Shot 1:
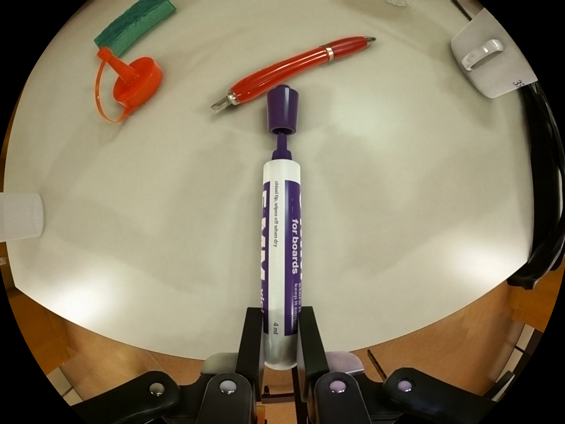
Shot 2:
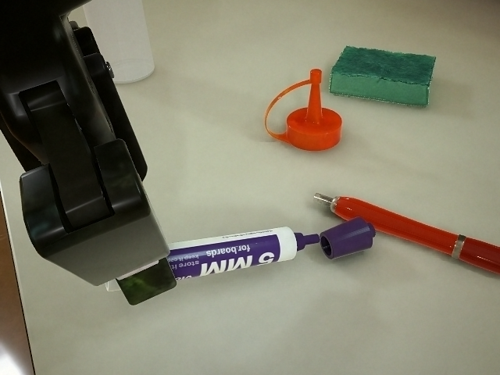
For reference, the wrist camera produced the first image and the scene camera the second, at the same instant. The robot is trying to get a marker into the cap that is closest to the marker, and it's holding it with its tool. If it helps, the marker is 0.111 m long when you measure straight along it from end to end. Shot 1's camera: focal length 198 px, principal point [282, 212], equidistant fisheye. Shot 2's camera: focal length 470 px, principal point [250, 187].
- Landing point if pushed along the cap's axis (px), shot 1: [282, 126]
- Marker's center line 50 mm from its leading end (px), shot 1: [281, 233]
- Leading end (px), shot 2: [320, 237]
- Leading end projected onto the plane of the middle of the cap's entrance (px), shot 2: [326, 235]

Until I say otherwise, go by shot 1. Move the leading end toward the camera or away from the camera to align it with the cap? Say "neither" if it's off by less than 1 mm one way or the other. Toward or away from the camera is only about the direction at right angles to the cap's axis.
Away

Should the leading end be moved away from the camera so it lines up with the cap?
Yes

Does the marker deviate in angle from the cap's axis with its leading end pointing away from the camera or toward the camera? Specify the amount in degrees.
Away, 14°

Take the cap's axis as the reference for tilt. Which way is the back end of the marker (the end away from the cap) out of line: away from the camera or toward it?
Toward it
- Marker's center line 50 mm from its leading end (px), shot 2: [233, 251]
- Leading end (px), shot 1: [282, 133]
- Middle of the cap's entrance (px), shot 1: [282, 131]
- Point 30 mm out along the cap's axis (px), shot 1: [281, 185]
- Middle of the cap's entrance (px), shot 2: [326, 245]

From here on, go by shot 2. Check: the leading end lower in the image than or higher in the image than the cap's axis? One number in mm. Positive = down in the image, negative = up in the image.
-5.1
